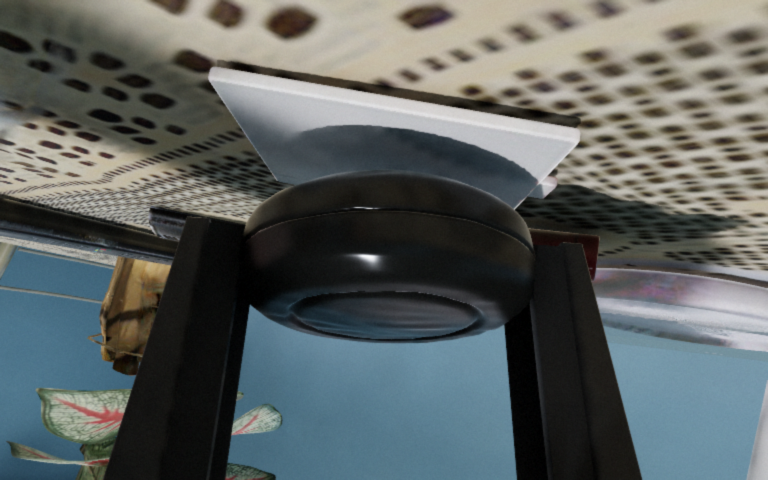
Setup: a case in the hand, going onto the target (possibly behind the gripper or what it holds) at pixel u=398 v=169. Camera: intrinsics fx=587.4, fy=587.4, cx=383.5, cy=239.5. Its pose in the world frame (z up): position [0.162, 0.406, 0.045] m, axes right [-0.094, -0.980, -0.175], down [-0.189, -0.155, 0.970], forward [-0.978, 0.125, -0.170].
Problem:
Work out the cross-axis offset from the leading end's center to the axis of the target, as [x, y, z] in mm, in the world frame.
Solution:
[-0.8, -0.2, 0.0]

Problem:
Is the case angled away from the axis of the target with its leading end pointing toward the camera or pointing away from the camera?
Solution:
Away

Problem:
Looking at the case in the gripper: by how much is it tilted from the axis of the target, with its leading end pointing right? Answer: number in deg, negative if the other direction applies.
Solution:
-7.9

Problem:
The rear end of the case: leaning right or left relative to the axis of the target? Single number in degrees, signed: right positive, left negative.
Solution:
7.9

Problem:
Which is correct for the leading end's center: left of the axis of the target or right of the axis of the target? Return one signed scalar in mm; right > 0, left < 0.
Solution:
-0.3

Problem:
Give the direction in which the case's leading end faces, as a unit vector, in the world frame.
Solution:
[-0.19, 0.16, -0.97]
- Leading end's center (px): (387, 219)
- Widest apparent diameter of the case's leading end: 232 px
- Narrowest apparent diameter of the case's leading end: 96 px
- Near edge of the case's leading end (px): (393, 162)
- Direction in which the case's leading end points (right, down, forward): [0.03, -0.93, 0.37]
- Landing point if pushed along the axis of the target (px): (397, 167)
